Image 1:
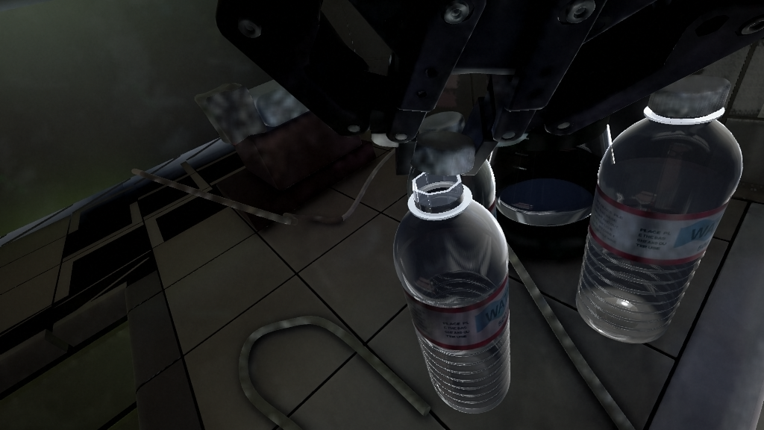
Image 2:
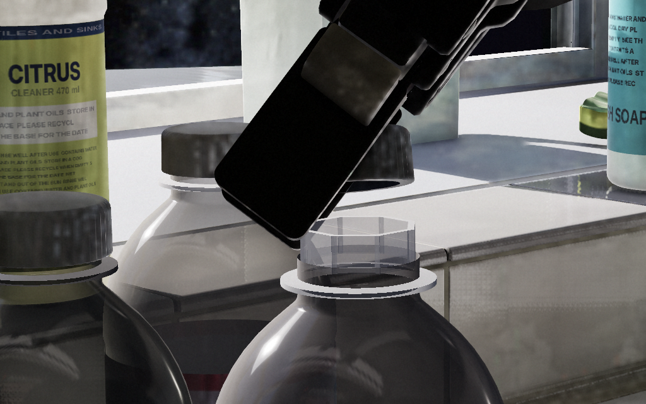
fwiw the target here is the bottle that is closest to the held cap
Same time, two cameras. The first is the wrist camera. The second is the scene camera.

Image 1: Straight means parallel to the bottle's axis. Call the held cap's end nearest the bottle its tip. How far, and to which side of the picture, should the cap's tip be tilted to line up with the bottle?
14° to the right

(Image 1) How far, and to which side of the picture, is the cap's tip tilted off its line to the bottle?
14° to the left

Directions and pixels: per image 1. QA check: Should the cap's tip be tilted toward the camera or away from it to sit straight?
The tip should be tilted 5° away from the camera.

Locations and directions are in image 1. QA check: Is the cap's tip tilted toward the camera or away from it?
The tip is tilted 5° toward the camera.

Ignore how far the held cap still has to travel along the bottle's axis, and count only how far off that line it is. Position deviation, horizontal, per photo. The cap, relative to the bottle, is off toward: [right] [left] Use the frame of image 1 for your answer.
Right

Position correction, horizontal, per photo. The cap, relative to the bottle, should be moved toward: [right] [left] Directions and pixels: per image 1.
Left

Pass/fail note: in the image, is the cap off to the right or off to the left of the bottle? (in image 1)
Off to the right

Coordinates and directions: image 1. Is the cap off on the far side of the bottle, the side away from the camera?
Yes

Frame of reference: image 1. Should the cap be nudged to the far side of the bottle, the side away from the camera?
No

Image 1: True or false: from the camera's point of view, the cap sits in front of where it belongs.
False
